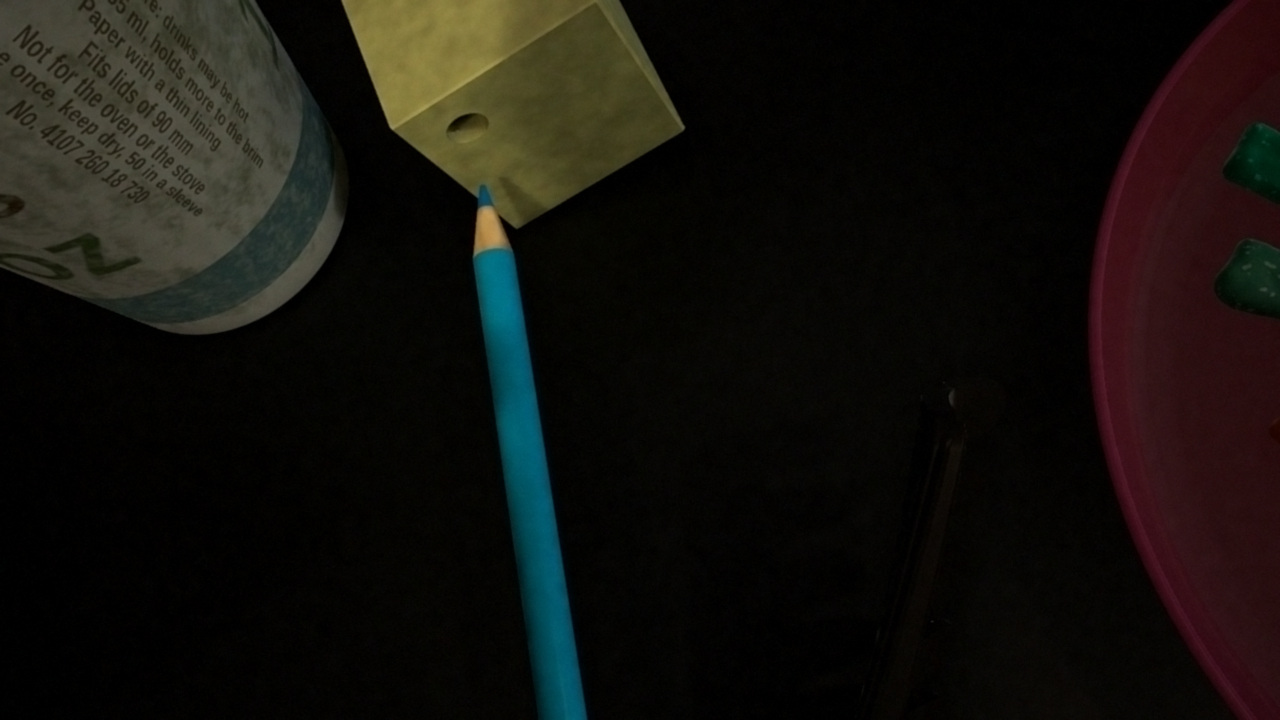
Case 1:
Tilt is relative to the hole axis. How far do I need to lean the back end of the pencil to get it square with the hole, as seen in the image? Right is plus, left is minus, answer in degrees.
12.1°

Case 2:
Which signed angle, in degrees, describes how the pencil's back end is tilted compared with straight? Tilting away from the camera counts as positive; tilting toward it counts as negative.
+2.1°

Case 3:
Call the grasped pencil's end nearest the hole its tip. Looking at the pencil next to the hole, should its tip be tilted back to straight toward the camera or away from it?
Its tip should be tilted back away from the camera.

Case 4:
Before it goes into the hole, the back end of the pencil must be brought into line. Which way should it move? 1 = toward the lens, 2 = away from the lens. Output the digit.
1

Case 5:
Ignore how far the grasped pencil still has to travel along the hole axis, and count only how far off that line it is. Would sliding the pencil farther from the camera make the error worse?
Yes
